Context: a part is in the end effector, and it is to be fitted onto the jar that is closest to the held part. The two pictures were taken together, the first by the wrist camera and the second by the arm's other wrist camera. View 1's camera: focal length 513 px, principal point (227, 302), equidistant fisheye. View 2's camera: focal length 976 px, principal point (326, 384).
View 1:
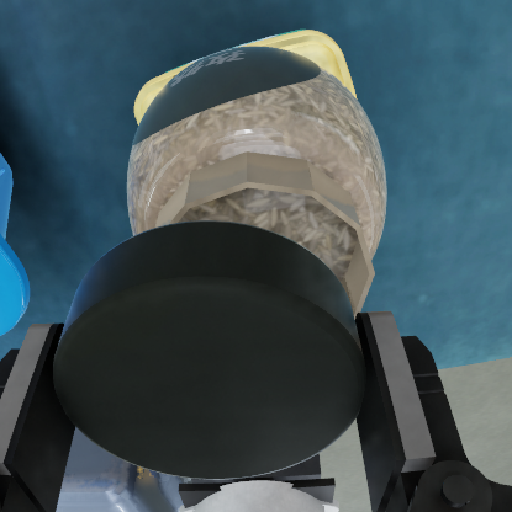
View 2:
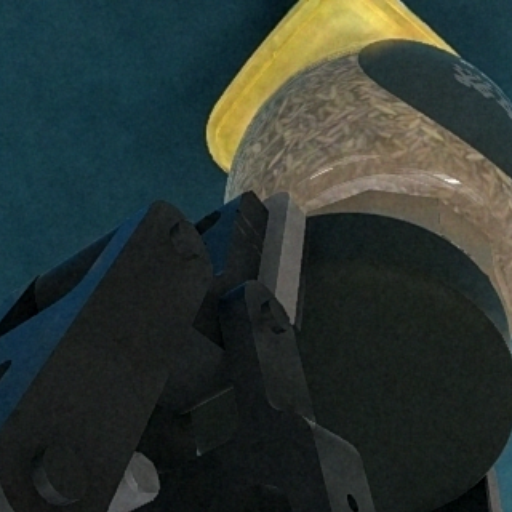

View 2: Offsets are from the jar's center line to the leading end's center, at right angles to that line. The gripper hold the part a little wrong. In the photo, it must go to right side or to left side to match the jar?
Right side
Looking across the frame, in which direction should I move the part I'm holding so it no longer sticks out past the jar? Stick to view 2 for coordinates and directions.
To the right.
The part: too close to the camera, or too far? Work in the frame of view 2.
Too close
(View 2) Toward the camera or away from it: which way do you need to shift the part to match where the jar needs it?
Away
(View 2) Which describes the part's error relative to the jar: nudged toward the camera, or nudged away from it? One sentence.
It's nudged toward the camera.
